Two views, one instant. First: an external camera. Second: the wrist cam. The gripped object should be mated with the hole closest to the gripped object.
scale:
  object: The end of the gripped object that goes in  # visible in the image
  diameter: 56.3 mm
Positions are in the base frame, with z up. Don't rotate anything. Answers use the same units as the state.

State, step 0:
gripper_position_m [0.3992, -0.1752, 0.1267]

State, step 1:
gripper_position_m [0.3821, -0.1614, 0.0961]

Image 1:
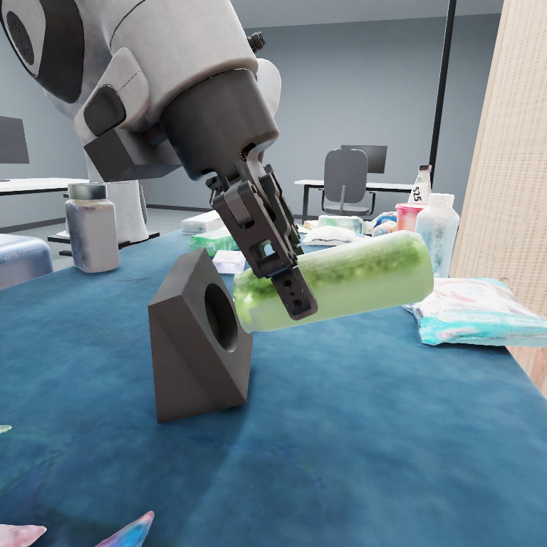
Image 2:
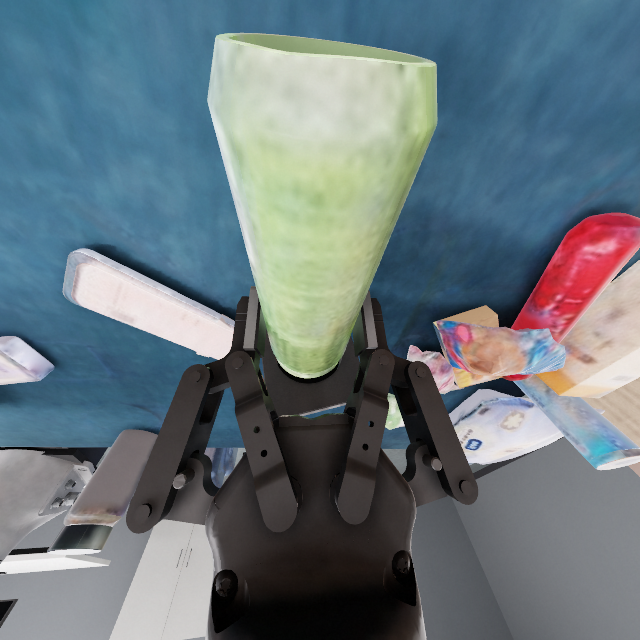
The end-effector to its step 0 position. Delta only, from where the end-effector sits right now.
[0.0171, -0.0138, 0.0306]
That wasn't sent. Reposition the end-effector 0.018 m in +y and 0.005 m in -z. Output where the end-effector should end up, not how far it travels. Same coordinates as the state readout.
[0.3821, -0.1434, 0.0911]
